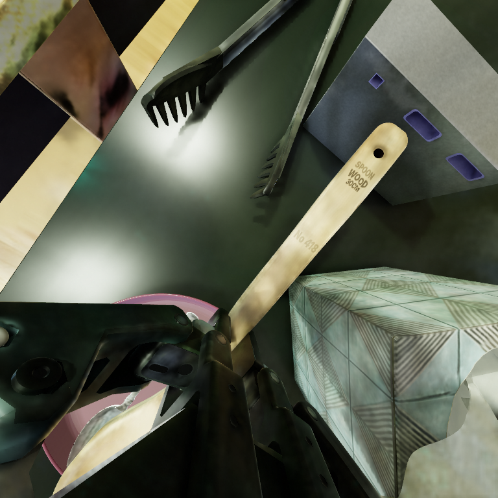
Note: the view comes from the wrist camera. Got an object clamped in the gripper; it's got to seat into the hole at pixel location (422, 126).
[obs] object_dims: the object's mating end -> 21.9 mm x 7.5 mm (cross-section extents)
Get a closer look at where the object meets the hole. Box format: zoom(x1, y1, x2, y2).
zoom(210, 0, 480, 270)
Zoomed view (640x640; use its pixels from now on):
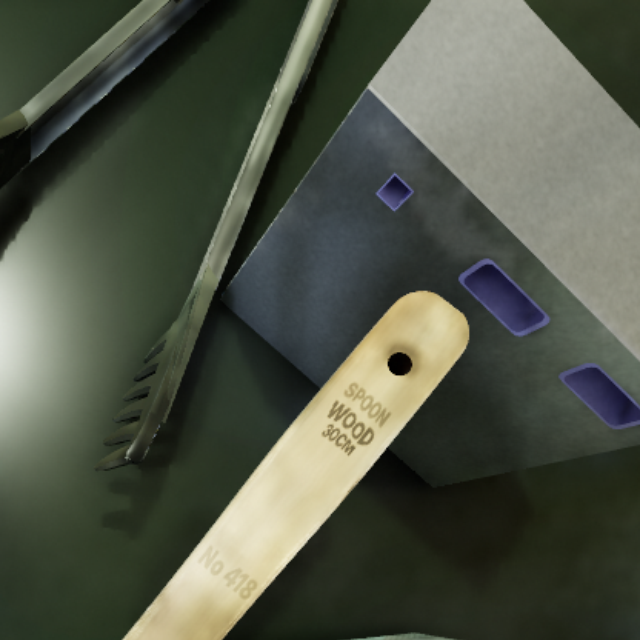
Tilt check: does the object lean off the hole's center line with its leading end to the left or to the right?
Right
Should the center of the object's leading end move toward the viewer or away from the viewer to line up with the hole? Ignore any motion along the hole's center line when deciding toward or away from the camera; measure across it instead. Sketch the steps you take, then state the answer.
Leading end at (442, 309), hole at (503, 299)
Gap along the axis ≈ 21.3 mm
Pushed straight in, it lands at (487, 247)
Its miss has a component of 44.8 px toward the viewer
Scale that way ≈ 3.76 px/mm
Offset = 44.8 / 3.76 = 11.9 mm
Answer: Away
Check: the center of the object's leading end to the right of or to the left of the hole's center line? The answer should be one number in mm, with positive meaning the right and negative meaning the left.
-11.3
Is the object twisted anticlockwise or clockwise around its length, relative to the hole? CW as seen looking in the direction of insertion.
Anticlockwise
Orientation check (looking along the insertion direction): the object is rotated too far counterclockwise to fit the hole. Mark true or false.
True
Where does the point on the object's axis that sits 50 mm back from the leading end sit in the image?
(323, 454)
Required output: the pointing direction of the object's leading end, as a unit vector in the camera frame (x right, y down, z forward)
[0.64, -0.77, 0.04]
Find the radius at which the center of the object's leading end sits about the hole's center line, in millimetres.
16.4 mm
